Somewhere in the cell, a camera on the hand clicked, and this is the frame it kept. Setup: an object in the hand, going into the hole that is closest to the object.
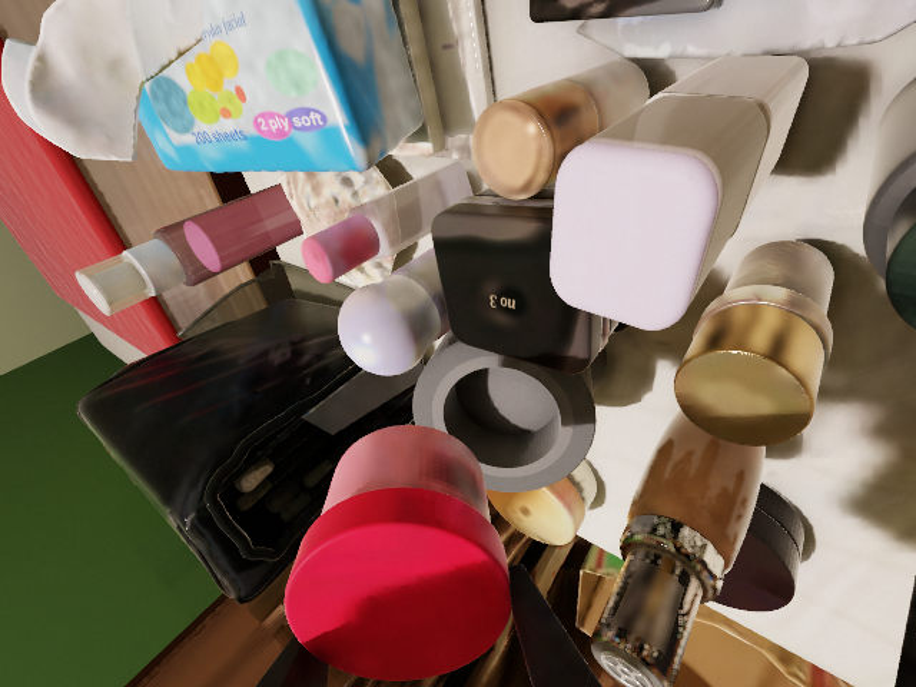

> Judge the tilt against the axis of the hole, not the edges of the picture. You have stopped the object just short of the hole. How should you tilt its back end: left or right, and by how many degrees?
Left, 14°
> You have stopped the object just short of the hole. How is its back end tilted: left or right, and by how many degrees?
Right, 14°
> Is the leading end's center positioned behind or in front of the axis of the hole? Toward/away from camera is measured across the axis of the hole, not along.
In front
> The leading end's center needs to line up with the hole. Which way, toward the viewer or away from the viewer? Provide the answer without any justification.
Away
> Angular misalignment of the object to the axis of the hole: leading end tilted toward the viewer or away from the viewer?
Away
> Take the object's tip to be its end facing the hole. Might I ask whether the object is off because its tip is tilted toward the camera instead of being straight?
No
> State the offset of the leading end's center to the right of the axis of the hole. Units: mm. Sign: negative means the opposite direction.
-24.6
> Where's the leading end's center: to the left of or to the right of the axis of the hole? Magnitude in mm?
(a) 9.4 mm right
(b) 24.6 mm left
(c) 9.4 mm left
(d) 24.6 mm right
b
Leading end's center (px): (409, 486)
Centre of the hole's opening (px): (500, 420)
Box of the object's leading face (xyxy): [334, 423, 483, 542]
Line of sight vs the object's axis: 40°
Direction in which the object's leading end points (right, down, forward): [-0.05, -0.39, 0.92]
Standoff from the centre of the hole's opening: 61.4 mm
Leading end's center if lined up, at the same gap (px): (477, 522)
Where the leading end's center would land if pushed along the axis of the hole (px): (451, 394)
